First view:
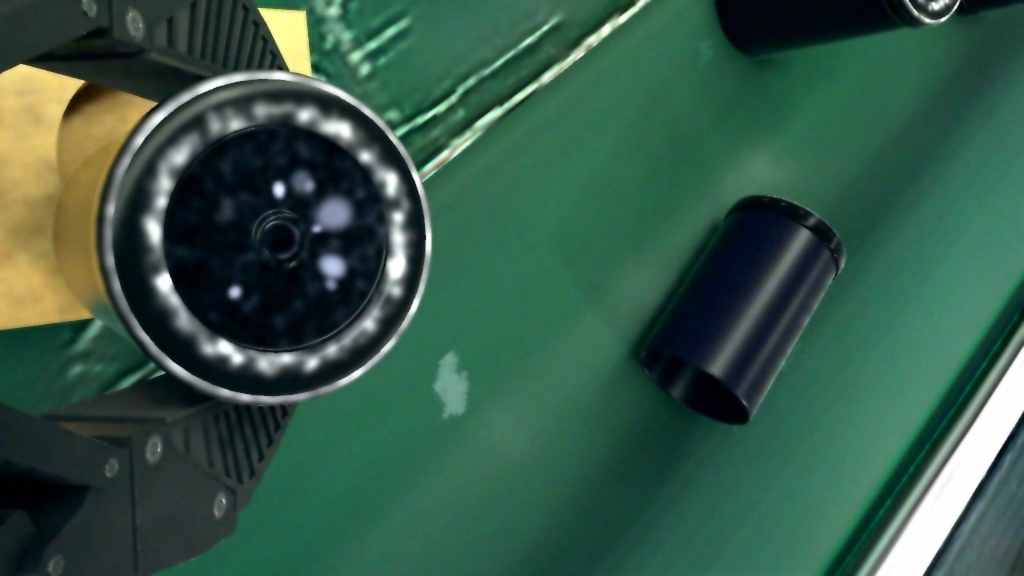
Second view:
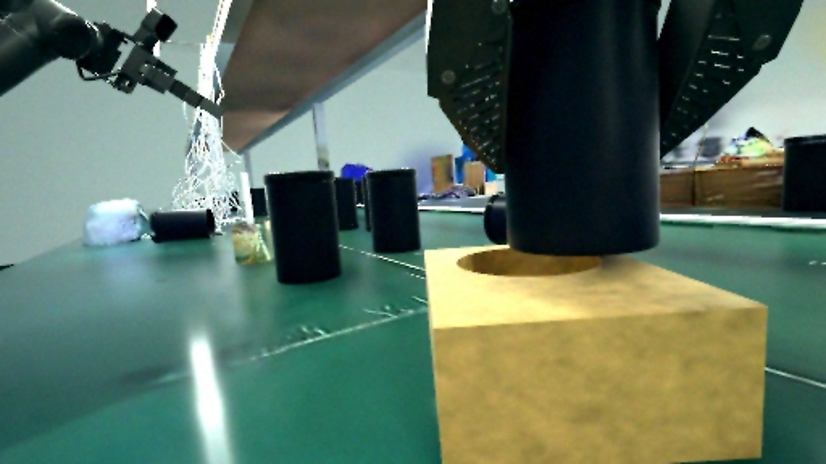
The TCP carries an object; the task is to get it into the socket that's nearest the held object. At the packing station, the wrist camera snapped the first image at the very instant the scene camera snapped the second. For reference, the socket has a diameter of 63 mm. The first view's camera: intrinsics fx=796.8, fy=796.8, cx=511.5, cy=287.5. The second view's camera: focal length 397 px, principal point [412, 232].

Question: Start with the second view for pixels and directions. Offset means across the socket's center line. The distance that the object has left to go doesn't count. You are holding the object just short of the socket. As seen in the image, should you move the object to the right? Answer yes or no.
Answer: No
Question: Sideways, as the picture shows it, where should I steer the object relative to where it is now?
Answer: Further left
